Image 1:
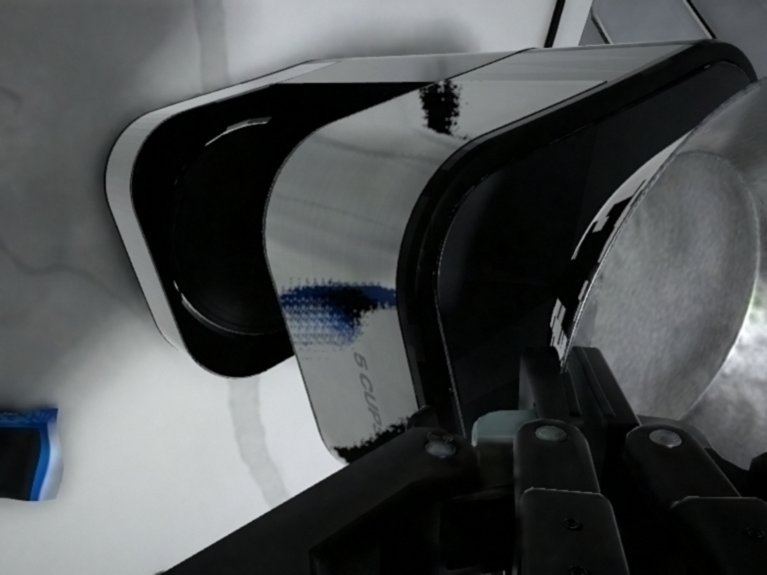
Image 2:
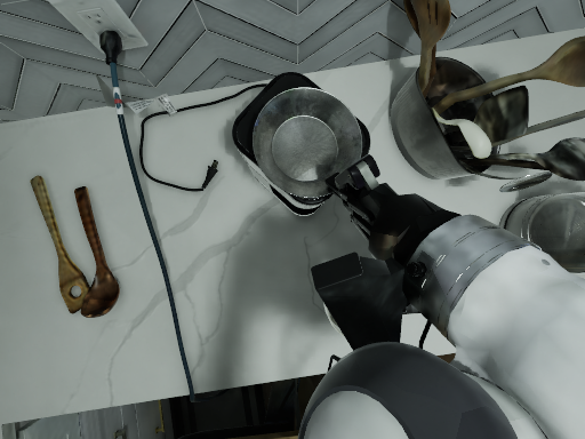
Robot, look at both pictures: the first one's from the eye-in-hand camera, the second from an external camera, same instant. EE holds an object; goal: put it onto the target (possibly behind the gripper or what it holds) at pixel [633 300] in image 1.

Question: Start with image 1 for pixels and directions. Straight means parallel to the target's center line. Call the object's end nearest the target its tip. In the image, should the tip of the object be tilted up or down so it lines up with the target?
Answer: down
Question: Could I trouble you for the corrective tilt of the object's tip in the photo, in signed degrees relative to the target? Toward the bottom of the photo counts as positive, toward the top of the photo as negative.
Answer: +6°
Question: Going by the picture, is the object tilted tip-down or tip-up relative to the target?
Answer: tip-up
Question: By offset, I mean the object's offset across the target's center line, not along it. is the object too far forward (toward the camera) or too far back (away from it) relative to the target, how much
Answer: too far forward, 21 mm
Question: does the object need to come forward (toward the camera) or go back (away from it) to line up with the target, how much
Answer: back, 21 mm
